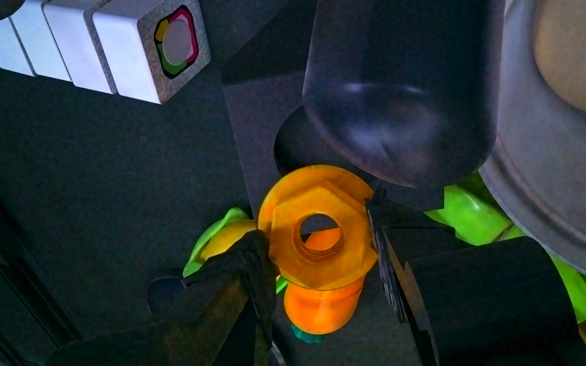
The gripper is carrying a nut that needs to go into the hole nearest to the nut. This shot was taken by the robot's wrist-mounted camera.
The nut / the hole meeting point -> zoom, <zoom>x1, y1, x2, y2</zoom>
<zoom>170, 0, 520, 350</zoom>
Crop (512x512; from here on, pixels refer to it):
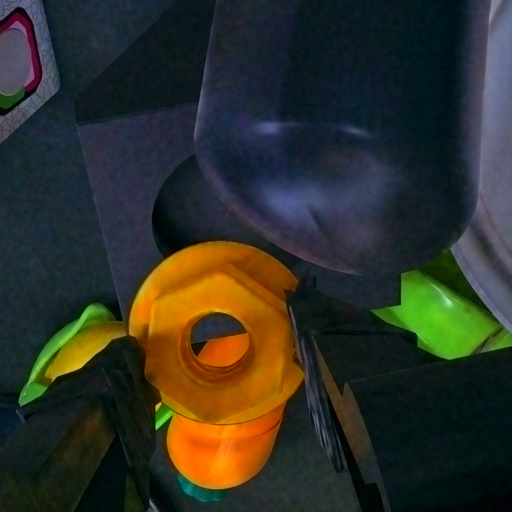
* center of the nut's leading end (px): (220, 333)
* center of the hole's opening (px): (240, 217)
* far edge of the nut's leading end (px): (239, 422)
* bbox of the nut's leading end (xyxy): [129, 241, 314, 423]
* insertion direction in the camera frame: [-0.11, -0.60, 0.80]
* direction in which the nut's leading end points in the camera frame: [0.11, -0.14, 0.98]
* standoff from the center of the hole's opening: 27.3 mm
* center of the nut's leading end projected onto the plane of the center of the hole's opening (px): (201, 248)

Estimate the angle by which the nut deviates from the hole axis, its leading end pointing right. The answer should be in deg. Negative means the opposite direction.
5

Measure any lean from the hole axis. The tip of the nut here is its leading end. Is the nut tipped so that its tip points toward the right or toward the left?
Its tip points toward the right.

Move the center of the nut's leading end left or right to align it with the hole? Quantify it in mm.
9.3 mm right

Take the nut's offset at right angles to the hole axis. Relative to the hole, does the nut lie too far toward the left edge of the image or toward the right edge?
It lies too far toward the left edge.

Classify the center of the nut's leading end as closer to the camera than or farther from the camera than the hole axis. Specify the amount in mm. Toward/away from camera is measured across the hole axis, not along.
5.1 mm farther

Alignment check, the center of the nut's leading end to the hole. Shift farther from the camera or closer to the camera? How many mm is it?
5.1 mm closer

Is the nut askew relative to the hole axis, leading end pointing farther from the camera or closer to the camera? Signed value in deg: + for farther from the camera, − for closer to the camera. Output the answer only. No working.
31

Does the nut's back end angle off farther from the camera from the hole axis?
no
